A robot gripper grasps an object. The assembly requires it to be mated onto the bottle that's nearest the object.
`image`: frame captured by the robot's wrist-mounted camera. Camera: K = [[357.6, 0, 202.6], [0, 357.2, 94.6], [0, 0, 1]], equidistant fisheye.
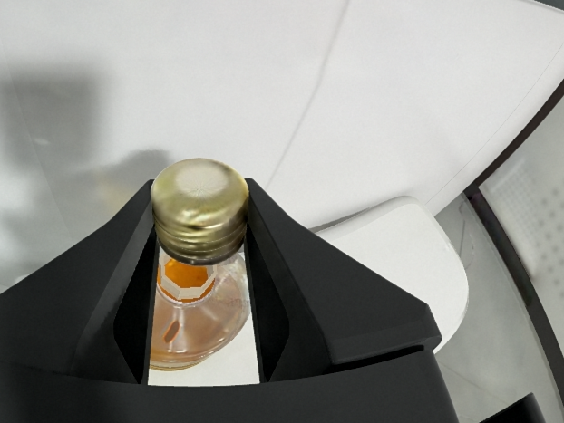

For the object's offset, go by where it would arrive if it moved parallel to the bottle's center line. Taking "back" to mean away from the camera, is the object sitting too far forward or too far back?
too far back
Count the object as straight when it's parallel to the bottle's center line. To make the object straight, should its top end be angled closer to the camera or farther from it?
It should be angled closer to the camera.
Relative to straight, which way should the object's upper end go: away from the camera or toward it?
Its upper end should go toward the camera.
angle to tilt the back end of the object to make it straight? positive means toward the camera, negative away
+9°
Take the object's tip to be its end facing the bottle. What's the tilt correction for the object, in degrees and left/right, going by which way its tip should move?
10° left
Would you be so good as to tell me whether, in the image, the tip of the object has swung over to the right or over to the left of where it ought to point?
It has swung 10° over to the right.
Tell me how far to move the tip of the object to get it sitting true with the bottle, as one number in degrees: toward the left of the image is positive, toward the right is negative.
10°
